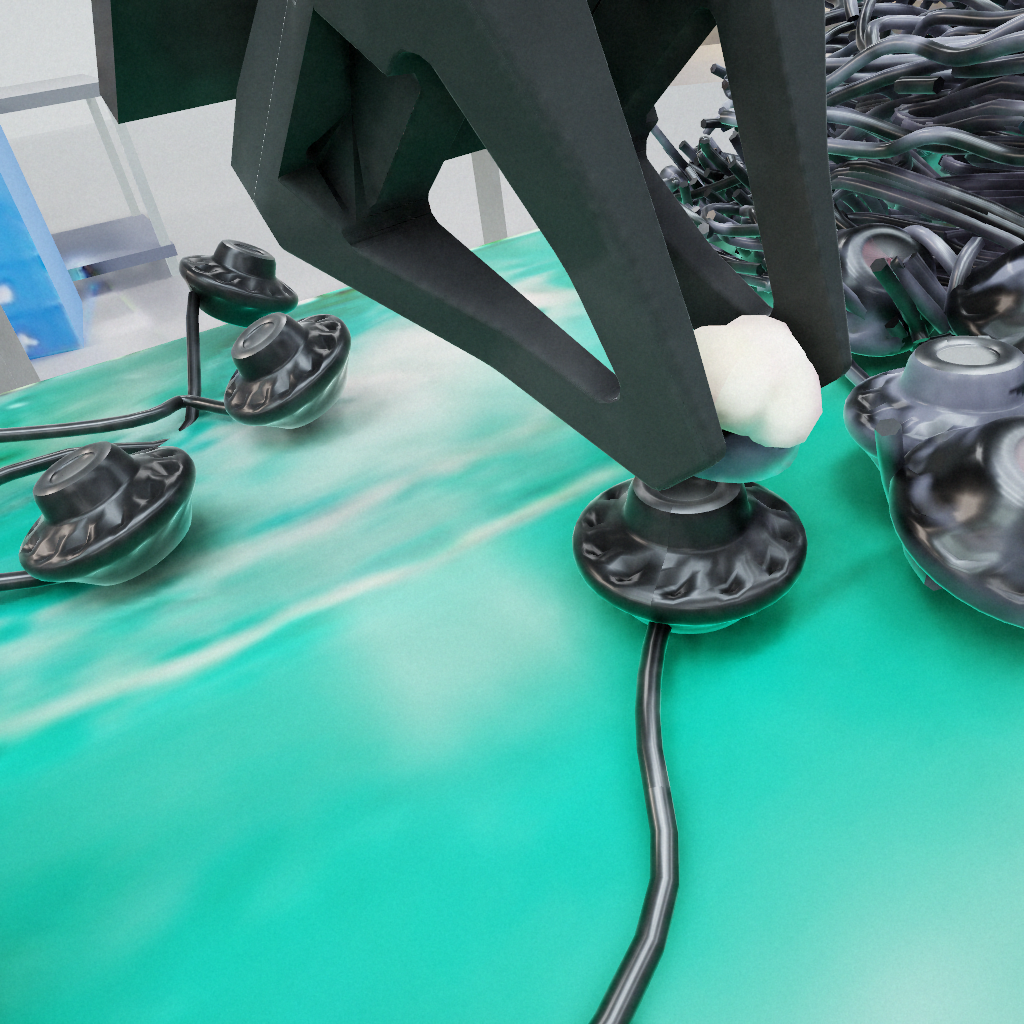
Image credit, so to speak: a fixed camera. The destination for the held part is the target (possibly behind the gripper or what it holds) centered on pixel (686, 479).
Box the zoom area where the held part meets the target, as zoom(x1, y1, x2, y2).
zoom(570, 280, 870, 580)
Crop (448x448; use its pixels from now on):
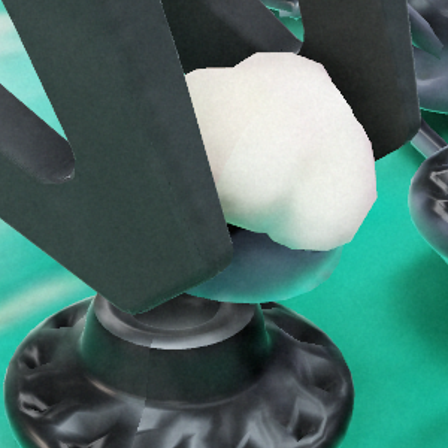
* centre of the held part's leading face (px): x=223, y=229
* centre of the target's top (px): x=173, y=298
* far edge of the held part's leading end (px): x=224, y=167
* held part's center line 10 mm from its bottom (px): x=241, y=151
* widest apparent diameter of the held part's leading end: 236 px
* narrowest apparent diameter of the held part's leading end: 133 px
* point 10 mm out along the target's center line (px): x=173, y=221
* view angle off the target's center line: 56°
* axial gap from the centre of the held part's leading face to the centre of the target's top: 8.2 mm
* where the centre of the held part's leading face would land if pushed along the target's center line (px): x=221, y=292
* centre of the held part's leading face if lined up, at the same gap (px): x=173, y=236
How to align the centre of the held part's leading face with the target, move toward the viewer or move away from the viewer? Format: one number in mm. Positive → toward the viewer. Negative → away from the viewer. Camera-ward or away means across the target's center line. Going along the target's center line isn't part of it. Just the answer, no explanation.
1.4
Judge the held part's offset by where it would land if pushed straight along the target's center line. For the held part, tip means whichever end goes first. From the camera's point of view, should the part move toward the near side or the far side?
Toward the near side.
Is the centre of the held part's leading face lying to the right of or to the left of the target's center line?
right
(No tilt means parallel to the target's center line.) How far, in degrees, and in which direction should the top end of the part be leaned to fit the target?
9° to the left
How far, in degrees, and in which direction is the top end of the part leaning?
9° to the right
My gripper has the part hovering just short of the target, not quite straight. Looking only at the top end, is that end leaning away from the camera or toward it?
Toward the camera.
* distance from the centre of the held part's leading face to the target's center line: 5.4 mm
